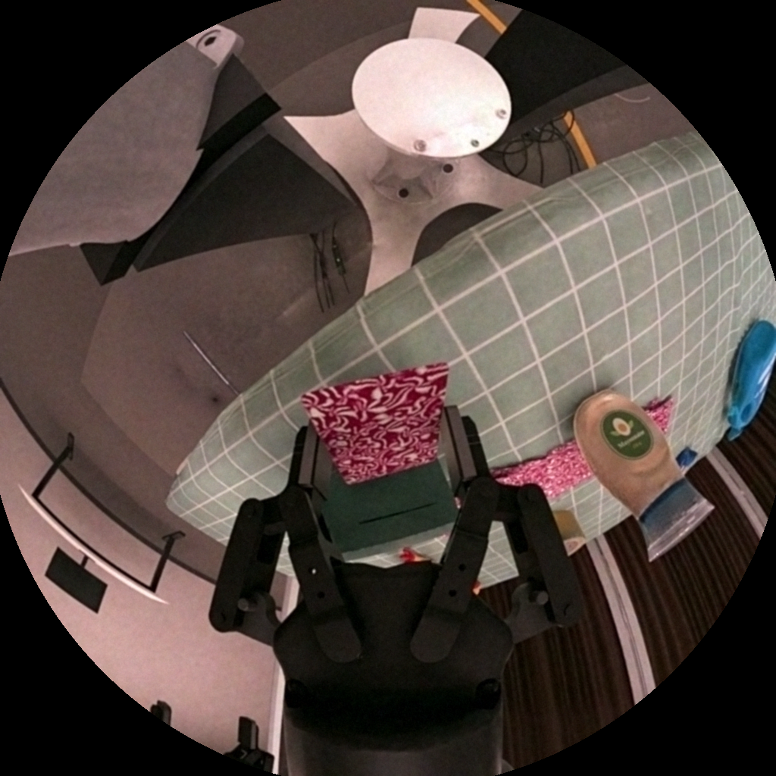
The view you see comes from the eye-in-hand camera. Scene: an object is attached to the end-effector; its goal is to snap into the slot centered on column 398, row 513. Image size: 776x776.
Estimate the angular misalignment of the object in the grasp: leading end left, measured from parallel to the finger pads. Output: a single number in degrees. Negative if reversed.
0
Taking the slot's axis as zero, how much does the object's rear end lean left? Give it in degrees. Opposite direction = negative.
1
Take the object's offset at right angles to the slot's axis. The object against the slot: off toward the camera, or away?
away
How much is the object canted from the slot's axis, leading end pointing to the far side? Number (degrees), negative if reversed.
1
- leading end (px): (392, 473)
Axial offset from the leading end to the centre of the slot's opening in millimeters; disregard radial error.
Unclear from this far: roughly 26 to 47 mm. A closer look would help.
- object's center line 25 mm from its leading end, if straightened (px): (389, 453)
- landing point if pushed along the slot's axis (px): (394, 492)
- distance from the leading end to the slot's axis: 16.4 mm
